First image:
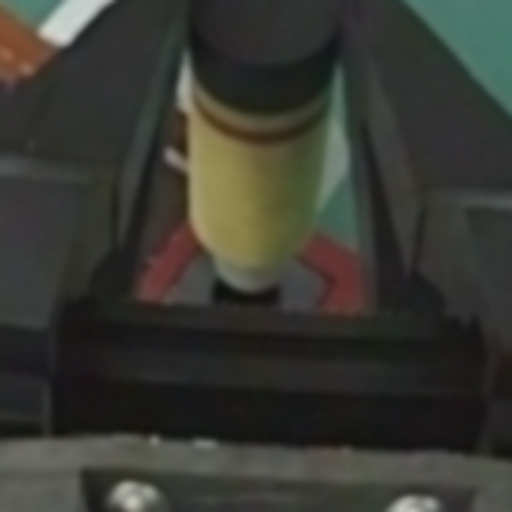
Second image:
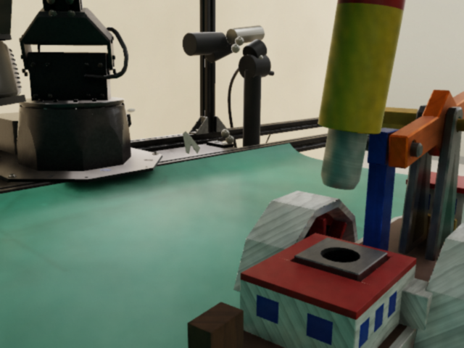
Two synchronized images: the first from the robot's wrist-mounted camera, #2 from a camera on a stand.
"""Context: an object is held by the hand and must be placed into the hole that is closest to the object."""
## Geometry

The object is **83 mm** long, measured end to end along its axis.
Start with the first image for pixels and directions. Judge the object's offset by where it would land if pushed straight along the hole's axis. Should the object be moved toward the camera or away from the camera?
away from the camera
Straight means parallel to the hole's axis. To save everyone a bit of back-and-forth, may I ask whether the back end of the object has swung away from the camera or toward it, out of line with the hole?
Away
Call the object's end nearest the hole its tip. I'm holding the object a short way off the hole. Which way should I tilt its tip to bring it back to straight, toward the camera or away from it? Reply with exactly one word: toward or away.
away
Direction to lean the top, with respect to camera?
Toward the camera.
